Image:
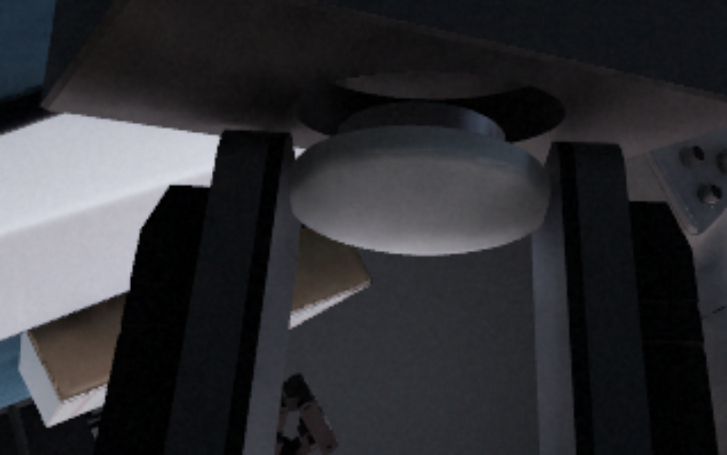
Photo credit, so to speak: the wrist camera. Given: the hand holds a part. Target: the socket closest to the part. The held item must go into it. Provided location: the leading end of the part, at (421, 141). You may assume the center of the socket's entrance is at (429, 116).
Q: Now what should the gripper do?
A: Swing the part's back end 11° away from the camera, pivoting on its leading end. Shift the part 1 mm right. Then guide it straight in.

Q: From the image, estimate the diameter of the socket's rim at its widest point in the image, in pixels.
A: 272 px

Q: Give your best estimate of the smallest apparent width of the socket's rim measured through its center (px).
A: 78 px

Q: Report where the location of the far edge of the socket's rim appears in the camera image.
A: (428, 150)

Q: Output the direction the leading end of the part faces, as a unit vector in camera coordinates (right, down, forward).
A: [0.03, -0.86, 0.50]

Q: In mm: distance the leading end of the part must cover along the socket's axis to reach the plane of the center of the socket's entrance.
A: 3 mm
